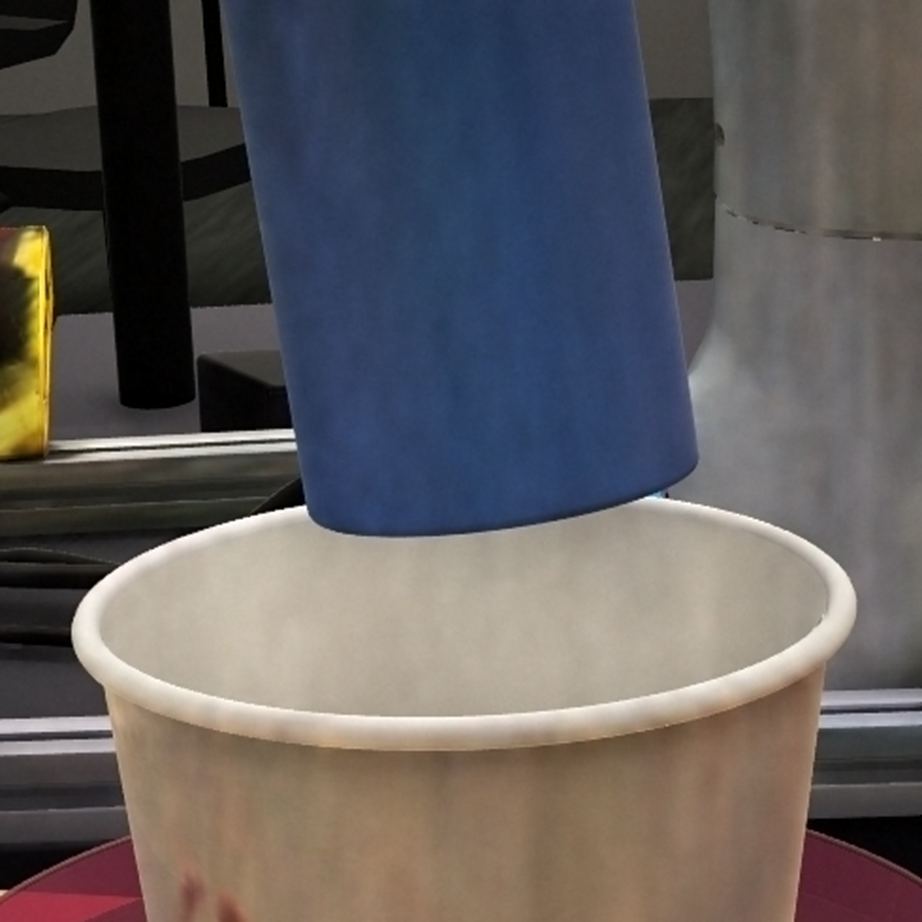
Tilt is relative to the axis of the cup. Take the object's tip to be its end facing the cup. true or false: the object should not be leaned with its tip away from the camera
false

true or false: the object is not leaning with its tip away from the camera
true

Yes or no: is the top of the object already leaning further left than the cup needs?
yes

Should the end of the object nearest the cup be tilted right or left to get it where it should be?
left

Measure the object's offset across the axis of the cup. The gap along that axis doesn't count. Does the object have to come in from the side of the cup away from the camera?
No

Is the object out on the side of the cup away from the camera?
No

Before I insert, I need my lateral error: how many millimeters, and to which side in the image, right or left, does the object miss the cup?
4.7 mm, right

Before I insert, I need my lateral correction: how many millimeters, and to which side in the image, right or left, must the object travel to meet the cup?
4.7 mm, left

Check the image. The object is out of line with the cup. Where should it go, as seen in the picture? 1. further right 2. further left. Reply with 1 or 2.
2
